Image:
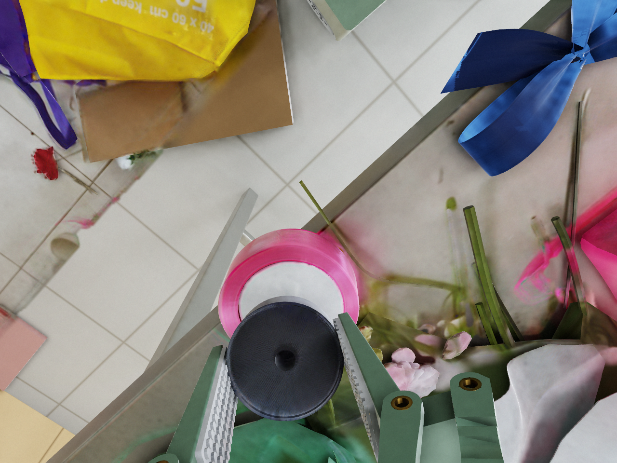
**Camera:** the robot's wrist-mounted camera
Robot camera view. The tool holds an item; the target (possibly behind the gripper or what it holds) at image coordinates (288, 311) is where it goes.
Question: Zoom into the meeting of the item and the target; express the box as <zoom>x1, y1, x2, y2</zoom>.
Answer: <zoom>150, 193, 420, 463</zoom>
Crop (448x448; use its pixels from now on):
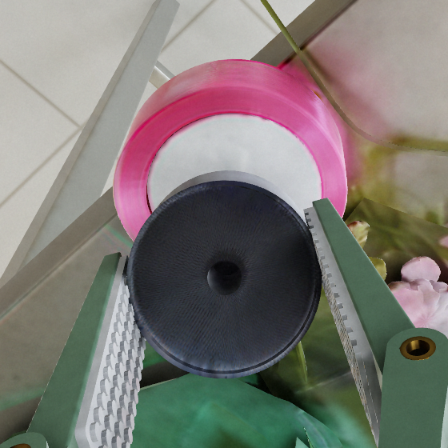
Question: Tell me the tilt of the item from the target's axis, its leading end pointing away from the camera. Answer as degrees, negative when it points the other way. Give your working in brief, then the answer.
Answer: Leading end at (227, 257)
20 mm back along its center line: (224, 275)
If it were straight, that would be at (223, 305)
The difference has a component of 25.1 px towards the camera
At about 3.0 px/mm, that's 25.1 / 3.0 = 8.4 mm
Its back end leans asin(8.4 / 20) = 25° that way, so its leading end points away from the camera
Answer: 25
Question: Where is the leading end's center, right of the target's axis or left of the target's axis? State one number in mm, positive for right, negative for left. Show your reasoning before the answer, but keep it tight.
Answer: Leading end at (227, 257), target at (229, 196)
Gap along the axis ≈ 31.4 mm
Pushed straight on, it lands at (232, 197)
Its miss has a component of 2.8 px right
Scale that way ≈ 2.95 px/mm
Offset = 2.8 / 2.95 = 0.9 mm
Answer: 0.9
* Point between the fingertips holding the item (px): (226, 263)
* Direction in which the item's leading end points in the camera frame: [-0.02, 0.05, 1.00]
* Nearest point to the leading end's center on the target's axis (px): (224, 256)
